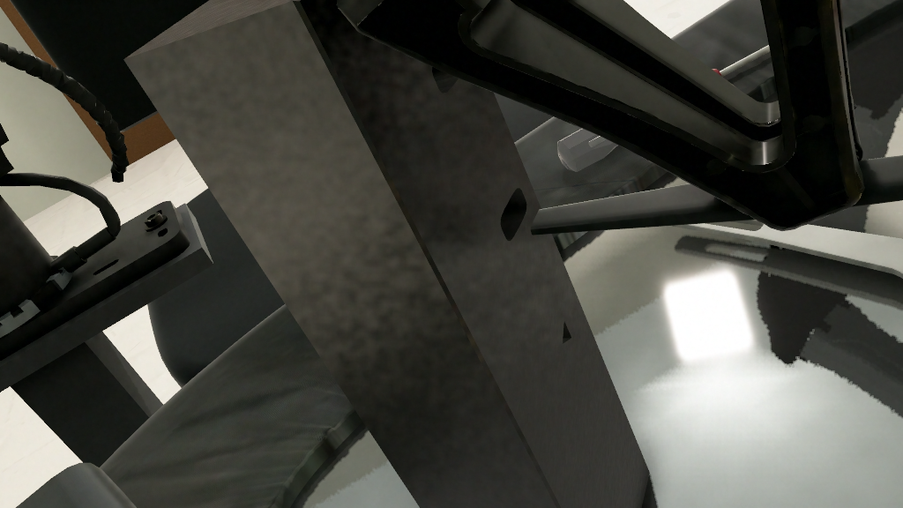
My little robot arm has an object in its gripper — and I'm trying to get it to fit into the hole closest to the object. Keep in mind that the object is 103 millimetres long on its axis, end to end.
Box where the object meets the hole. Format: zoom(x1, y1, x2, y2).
zoom(430, 80, 700, 350)
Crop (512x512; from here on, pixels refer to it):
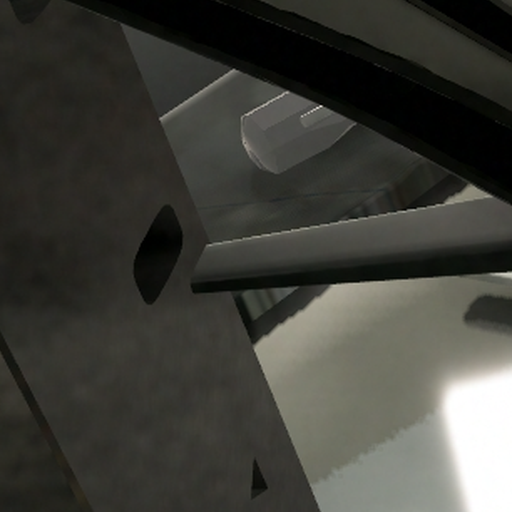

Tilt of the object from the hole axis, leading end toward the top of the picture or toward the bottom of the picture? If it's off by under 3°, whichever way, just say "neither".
neither

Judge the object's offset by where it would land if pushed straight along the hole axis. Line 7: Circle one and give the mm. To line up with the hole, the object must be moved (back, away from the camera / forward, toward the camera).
Back, away from the camera, 3.7 mm

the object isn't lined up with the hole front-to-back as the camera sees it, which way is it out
forward, toward the camera

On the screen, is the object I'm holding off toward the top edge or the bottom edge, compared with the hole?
bottom
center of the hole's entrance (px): (158, 253)
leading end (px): (201, 269)
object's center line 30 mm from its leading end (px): (500, 231)
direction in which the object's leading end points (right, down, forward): [-0.86, 0.09, 0.51]
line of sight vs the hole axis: 63.2°
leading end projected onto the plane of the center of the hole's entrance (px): (145, 275)
